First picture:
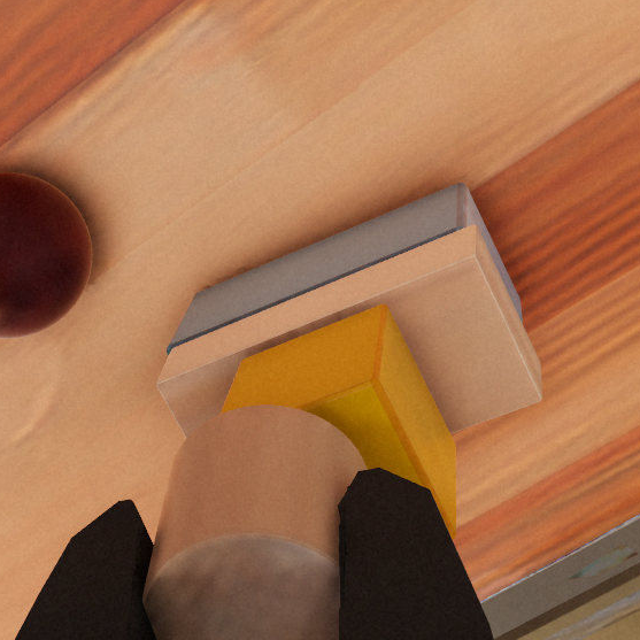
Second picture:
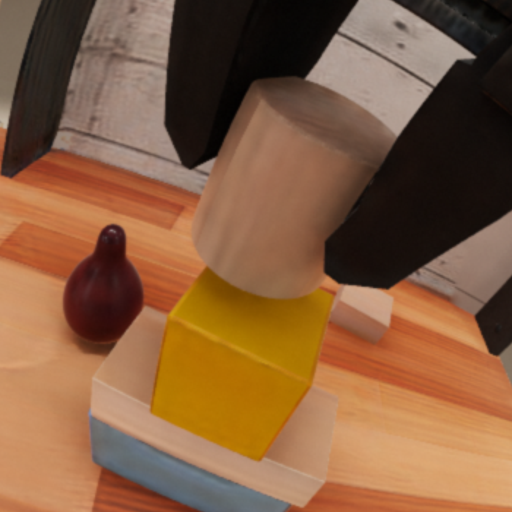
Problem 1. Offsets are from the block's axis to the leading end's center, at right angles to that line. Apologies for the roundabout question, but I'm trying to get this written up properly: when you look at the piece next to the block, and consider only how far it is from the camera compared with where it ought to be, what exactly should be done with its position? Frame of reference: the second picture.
Move it closer to the camera

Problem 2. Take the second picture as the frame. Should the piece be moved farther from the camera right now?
No

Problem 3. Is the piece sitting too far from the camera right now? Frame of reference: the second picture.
Yes

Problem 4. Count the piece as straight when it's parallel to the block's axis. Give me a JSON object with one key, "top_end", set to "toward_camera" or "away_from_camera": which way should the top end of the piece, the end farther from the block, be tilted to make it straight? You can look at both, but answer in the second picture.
{"top_end": "away_from_camera"}

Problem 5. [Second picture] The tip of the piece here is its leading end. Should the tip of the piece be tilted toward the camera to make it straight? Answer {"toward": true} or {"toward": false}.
{"toward": true}

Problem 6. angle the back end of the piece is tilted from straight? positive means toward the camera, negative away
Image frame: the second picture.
+6°

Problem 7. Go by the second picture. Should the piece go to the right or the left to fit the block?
It should go to the right.

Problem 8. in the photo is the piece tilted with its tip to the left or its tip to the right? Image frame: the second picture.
left

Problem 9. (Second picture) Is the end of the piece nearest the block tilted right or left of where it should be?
left
